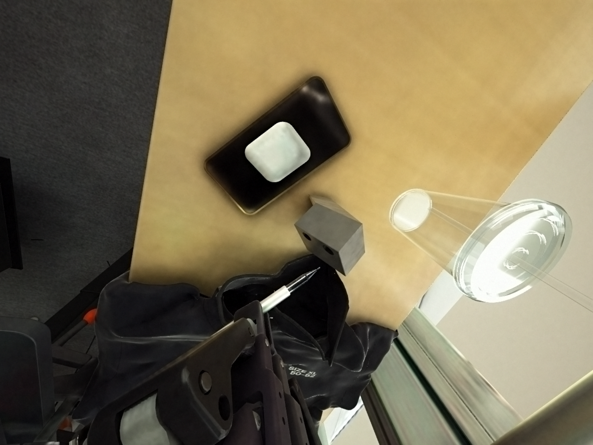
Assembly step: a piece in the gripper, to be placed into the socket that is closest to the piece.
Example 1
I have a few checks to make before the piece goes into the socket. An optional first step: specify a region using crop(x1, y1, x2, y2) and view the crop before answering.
crop(260, 220, 360, 320)
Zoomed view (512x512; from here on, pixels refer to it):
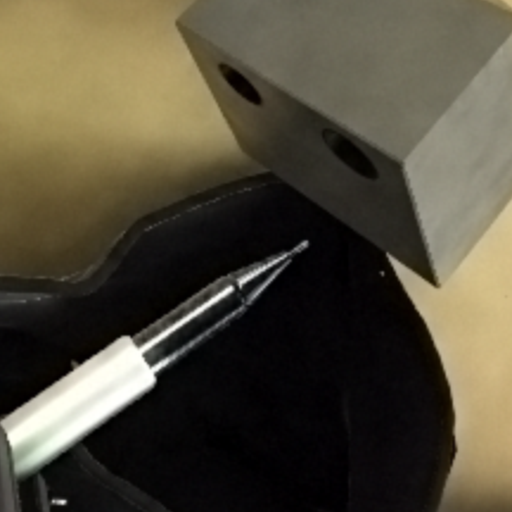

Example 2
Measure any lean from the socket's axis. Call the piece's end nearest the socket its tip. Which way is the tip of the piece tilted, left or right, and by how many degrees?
Right, 13.2 degrees

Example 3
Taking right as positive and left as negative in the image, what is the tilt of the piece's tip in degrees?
13.2°

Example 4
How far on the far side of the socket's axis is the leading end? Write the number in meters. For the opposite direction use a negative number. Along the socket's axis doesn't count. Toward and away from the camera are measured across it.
0.0056

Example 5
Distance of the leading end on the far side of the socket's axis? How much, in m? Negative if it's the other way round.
0.0056
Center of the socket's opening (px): [349, 154]
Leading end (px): [307, 242]
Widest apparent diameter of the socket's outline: 65 px
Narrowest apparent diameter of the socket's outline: 19 px
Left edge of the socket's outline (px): [324, 132]
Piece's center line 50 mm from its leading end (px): [62, 416]
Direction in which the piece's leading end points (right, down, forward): [0.83, -0.51, 0.23]
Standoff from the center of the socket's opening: 0.0156 m
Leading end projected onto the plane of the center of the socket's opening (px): [362, 177]
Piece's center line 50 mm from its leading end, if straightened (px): [106, 475]
